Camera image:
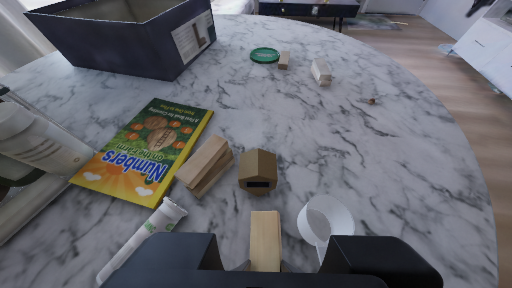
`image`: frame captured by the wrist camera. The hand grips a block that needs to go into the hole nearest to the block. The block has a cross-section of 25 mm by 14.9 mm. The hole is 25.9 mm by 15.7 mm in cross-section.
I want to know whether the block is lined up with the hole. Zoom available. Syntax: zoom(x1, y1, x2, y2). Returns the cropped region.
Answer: zoom(170, 140, 310, 280)
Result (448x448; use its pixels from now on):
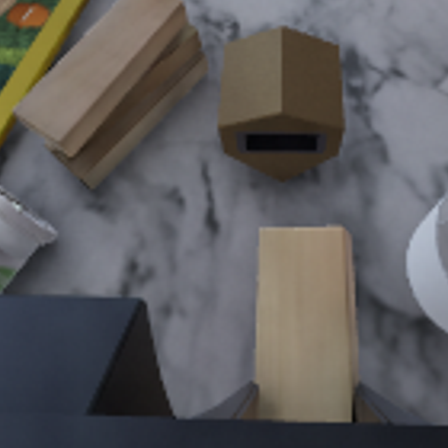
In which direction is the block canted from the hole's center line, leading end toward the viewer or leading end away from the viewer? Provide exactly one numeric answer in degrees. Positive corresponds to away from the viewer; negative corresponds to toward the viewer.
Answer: -4
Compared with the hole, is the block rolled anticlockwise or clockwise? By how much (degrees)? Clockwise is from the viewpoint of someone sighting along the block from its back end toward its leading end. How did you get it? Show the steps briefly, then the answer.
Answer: Across its leading end, its midline runs from [265, 231] to [348, 229]
Matched to the hole, that would run from [264, 230] to [348, 231]
So it's rolled about 15° anticlockwise
Answer: anticlockwise, 15°
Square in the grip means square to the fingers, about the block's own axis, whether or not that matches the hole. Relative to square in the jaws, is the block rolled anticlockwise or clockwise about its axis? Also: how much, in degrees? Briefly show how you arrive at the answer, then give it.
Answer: Across its leading end, its midline runs from [265, 231] to [348, 229]
Square in the fingers, that would run from [264, 230] to [348, 231]
So it's rolled about 13° anticlockwise
Answer: anticlockwise, 13°
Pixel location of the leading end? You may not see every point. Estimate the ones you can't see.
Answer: [306, 230]
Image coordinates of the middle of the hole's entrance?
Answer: [281, 143]
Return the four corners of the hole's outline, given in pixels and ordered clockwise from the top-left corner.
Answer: [243, 134], [318, 134], [316, 151], [246, 150]
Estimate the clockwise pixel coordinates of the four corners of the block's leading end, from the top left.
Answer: [258, 228], [344, 225], [351, 233], [272, 235]
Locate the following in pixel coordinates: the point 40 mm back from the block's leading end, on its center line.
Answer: [308, 399]
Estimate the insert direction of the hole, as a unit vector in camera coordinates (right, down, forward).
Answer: [0.02, -0.81, 0.59]
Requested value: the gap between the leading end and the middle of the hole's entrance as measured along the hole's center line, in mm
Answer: 32.3 mm
